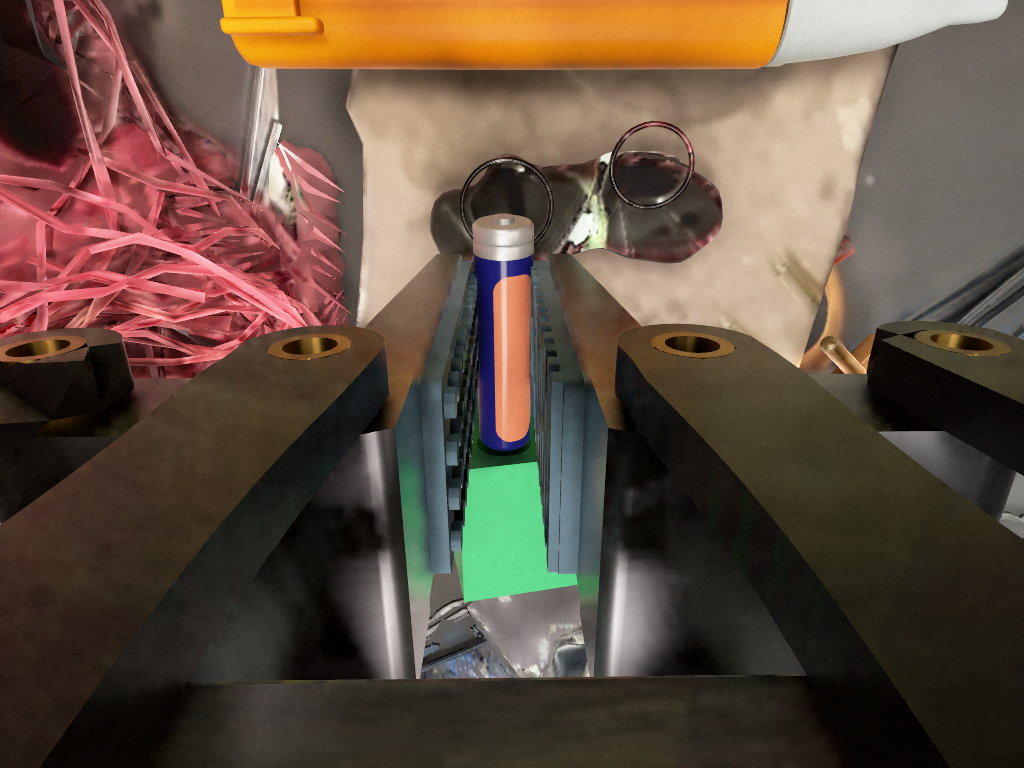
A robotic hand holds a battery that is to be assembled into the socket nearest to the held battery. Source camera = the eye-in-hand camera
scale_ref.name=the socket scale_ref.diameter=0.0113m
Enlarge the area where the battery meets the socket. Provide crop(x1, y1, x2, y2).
crop(430, 240, 690, 500)
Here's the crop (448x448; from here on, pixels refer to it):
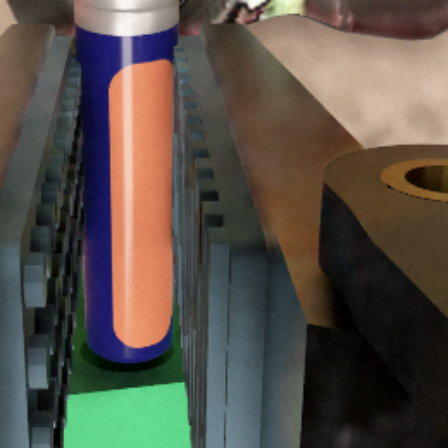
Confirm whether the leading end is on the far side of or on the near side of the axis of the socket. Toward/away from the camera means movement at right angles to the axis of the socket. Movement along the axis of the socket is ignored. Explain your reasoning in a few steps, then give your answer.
Leading end at (129, 340), socket at (127, 349)
Gap along the axis ≈ 2.4 mm
Pushed straight in, it lands at (129, 358)
Its miss has a component of 9.2 px to the near side
Scale that way ≈ 3.93 px/mm
Offset = 9.2 / 3.93 = 2.3 mm
So: Near side
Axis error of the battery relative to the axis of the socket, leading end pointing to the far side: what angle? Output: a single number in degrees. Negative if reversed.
8
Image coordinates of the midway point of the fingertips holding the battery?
(127, 141)
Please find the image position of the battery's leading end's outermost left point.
(85, 340)
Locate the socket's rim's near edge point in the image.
(127, 372)
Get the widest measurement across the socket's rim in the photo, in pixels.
94 px
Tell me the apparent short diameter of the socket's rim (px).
43 px
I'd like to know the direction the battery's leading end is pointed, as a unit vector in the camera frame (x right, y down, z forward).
[0.00, 0.87, 0.50]
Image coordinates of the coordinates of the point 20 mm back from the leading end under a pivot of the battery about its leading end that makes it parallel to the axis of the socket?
(127, 177)
